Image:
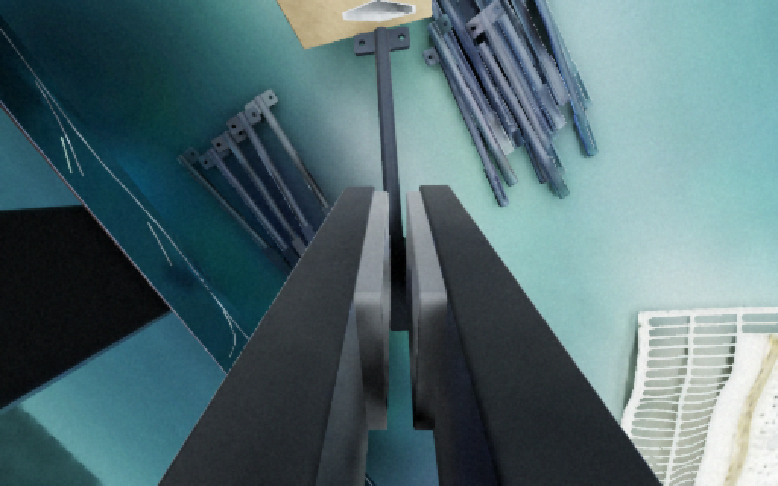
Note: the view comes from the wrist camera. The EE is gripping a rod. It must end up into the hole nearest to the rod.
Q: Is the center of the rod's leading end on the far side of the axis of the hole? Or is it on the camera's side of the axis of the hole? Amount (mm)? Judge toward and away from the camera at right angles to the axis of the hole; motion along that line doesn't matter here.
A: 3.6 mm to the far side
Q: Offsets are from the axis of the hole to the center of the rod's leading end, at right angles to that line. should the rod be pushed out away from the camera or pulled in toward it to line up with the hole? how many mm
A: pulled in toward the camera, 3.6 mm
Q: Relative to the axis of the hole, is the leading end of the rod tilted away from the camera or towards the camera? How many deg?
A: 1 degree towards
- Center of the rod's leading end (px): (380, 31)
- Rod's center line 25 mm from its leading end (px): (385, 99)
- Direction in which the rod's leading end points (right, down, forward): [-0.06, -0.98, 0.18]
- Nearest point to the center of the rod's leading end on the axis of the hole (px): (379, 20)
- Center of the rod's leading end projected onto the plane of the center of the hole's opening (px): (380, 22)
